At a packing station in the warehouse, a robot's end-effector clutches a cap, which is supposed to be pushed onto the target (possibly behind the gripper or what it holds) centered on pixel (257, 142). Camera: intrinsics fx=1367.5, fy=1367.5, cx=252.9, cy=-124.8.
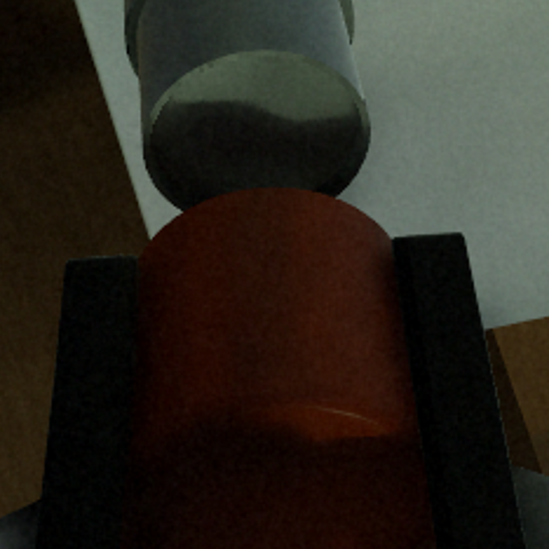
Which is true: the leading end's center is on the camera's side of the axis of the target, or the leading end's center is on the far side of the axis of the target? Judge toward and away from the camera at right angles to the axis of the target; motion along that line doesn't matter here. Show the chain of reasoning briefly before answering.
Leading end at [269, 291], target at [257, 142]
Gap along the axis ≈ 12.1 mm
Pushed straight on, it lands at [257, 206]
Its miss has a component of 62.7 px away from the camera
Scale that way ≈ 7.14 px/mm
Offset = 62.7 / 7.14 = 8.8 mm
Answer: far side
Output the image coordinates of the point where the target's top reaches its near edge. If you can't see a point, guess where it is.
[244, 51]
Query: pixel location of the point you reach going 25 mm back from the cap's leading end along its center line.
[282, 512]
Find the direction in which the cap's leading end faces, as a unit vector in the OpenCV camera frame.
[-0.03, -0.47, 0.88]
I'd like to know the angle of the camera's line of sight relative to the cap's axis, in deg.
45°
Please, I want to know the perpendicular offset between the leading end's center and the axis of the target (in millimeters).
8.8 mm
